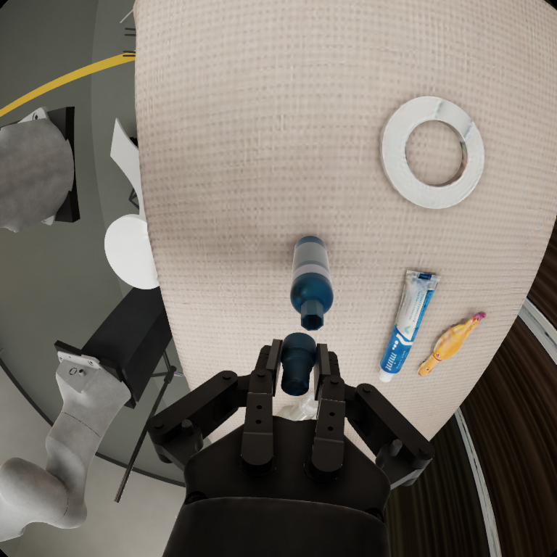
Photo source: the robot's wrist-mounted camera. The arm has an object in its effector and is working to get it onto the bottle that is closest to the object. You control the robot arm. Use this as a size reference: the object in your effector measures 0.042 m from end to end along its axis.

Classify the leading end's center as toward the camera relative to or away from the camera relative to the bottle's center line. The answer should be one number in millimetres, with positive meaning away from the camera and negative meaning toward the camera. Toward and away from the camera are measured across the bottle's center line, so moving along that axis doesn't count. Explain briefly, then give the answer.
Leading end at (299, 344), bottle at (312, 322)
Gap along the axis ≈ 20.2 mm
Pushed straight on, it lands at (300, 326)
Its miss has a component of 4.6 px away from the camera
Scale that way ≈ 0.97 px/mm
Offset = 4.6 / 0.97 = 4.7 mm
Answer: +4.7
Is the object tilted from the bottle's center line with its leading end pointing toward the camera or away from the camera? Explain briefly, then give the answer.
If it were straight, the object would be seen about 45° from end-on
It's seen about 42° from end-on
Its tail end leans 45 - 42 = 3° toward the camera, so its leading end points away from the camera
Answer: away
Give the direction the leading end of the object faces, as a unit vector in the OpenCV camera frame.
[0.11, -0.46, 0.88]
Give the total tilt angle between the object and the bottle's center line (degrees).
3°
